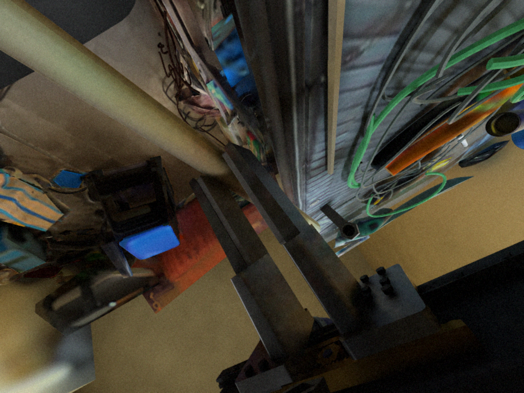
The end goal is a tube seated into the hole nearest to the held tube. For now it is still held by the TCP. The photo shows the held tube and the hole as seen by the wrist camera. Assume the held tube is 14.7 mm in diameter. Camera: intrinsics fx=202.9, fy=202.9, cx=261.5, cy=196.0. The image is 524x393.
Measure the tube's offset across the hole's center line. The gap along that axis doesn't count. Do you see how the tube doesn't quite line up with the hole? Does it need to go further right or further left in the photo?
It needs to go further right.
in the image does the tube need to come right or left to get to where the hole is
right
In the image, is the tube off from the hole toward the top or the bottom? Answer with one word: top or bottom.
bottom
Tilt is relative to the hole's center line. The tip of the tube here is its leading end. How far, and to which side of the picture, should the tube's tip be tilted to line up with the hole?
12° to the left
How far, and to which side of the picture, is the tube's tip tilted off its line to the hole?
12° to the right
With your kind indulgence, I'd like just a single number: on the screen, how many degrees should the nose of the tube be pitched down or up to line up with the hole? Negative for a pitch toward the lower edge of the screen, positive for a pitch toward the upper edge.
+17°
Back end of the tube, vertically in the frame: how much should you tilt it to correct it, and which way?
17°, down
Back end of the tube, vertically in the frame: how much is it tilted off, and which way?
17°, up
